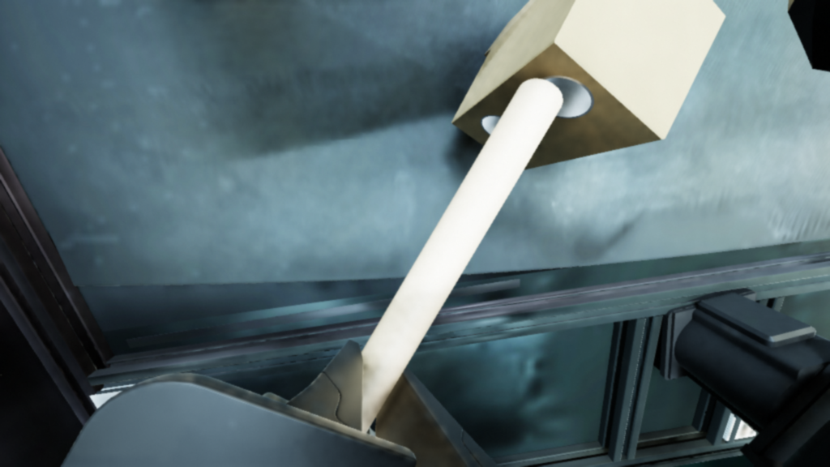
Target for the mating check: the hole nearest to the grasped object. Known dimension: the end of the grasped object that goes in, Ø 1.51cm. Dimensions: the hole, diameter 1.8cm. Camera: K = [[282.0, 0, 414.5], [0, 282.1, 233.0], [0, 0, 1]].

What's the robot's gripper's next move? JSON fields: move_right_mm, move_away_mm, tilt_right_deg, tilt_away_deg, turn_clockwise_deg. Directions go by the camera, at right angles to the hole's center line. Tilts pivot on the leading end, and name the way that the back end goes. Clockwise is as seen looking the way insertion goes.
{"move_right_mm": 6.1, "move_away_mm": 2.5, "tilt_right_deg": 2, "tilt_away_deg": -4, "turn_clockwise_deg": 0}
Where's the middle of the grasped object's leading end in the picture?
[542, 91]
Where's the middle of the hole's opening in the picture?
[560, 98]
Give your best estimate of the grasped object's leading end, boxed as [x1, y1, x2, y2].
[522, 75, 565, 105]
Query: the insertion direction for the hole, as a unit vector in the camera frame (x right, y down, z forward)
[0.47, -0.88, 0.05]
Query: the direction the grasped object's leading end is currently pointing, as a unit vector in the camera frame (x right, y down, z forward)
[0.50, -0.87, -0.02]
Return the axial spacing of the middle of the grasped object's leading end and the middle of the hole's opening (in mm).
1.5 mm
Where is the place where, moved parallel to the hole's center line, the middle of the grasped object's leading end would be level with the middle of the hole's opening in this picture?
[545, 87]
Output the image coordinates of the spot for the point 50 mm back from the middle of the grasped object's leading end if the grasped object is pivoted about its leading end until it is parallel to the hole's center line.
[470, 228]
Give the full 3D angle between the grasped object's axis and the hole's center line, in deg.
5°
